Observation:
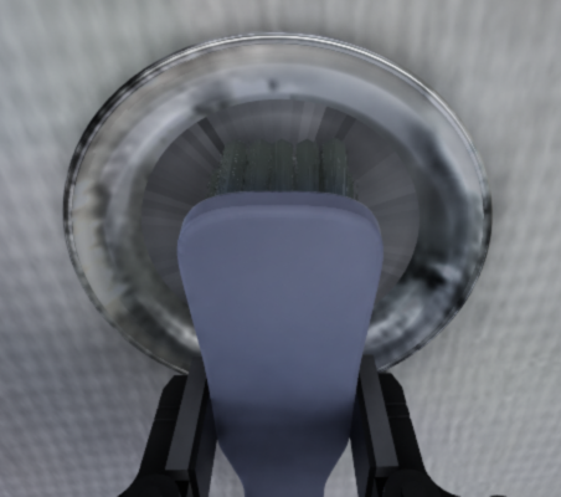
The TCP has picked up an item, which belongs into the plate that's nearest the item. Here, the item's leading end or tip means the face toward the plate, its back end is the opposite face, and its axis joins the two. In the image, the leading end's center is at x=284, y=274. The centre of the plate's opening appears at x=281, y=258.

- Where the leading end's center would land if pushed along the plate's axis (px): x=284, y=240
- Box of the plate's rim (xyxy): [72, 44, 483, 389]
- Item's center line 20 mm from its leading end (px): x=284, y=331
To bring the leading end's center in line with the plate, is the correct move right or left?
Left
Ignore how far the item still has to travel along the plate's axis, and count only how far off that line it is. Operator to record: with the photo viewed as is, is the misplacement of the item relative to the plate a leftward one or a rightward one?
Rightward
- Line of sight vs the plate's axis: 35.5°
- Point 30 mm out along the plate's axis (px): x=280, y=322
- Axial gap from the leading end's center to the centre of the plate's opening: 17.7 mm
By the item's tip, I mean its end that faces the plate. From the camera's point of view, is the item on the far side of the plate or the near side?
The near side
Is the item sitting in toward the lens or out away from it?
in
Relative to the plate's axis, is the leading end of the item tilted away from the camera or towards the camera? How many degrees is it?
9.1° towards
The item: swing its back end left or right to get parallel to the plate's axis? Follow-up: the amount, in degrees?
0.3° right
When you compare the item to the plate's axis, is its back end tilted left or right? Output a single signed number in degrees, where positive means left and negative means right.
+0.3
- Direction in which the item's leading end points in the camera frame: [-0.02, -0.69, 0.73]
